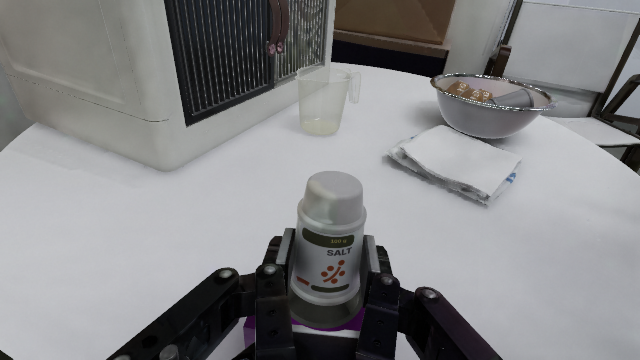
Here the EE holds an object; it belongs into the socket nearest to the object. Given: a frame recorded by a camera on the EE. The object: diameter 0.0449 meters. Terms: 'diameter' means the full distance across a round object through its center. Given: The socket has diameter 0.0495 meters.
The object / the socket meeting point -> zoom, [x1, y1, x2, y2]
[170, 110, 420, 360]
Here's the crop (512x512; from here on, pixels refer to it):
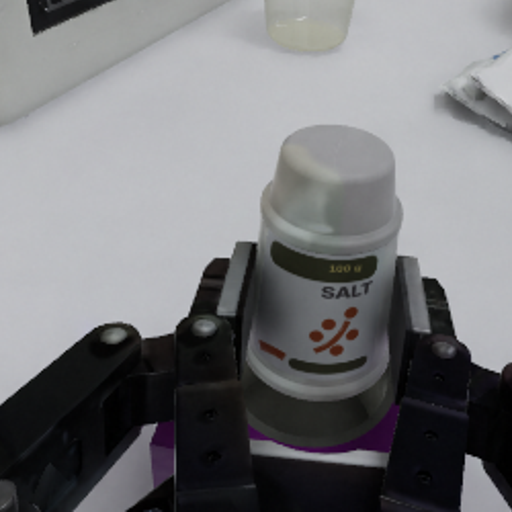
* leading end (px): (315, 343)
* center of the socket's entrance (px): (309, 363)
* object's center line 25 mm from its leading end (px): (323, 277)
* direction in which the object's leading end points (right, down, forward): [-0.08, 0.89, 0.45]
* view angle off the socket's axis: 38°
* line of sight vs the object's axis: 46°
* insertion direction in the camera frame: [-0.08, 0.83, 0.55]

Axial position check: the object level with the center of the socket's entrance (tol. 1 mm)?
no
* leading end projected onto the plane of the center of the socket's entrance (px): (313, 363)
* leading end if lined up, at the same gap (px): (311, 343)

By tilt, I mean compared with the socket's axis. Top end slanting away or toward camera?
away
